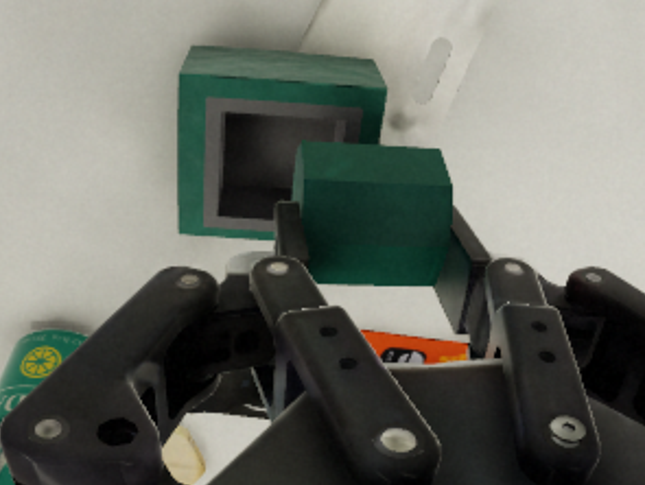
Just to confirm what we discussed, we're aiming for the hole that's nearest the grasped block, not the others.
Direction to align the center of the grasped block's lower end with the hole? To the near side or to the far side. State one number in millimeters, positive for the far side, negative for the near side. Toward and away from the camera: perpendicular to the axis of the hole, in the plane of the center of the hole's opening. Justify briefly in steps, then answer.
Leading end at [358, 172], hole at [279, 170]
Gap along the axis ≈ 13.5 mm
Pushed straight in, it lands at [353, 153]
Its miss has a component of 8.2 px to the near side
Scale that way ≈ 2.66 px/mm
Offset = 8.2 / 2.66 = 3.1 mm
So: 3.1
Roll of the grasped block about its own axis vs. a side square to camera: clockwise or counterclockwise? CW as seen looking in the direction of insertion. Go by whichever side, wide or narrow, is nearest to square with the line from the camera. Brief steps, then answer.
Across its leading end, its midline runs from [294, 168] to [419, 175]
Square to the camera, that would run from [295, 182] to [420, 161]
So it's rolled about 16° clockwise
So: Clockwise
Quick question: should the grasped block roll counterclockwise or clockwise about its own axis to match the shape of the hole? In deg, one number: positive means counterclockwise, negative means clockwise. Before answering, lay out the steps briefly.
Across its leading end, its midline runs from [294, 168] to [419, 175]
Matched to the hole, that would run from [294, 168] to [419, 175]
So it's rolled about 0°
So: 0
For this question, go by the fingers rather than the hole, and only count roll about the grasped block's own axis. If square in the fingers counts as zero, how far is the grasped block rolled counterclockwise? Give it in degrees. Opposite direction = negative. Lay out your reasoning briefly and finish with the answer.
Across its leading end, its midline runs from [294, 168] to [419, 175]
Square in the fingers, that would run from [294, 169] to [419, 174]
So it's rolled about 1° clockwise
So: -1
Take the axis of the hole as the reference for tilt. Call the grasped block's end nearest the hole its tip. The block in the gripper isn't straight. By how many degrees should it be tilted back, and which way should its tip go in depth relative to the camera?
12°, tip away from the camera
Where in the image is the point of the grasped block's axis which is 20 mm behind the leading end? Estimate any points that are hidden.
[365, 216]
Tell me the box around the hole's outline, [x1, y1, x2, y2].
[217, 111, 346, 223]
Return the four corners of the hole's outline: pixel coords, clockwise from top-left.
[221, 111], [346, 120], [332, 223], [217, 216]
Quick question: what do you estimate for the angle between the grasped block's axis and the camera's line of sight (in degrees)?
41°
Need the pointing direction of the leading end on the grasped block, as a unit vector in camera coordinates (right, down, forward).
[-0.02, -0.64, 0.77]
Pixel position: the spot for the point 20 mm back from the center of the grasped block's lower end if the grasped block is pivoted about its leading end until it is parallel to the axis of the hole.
[366, 205]
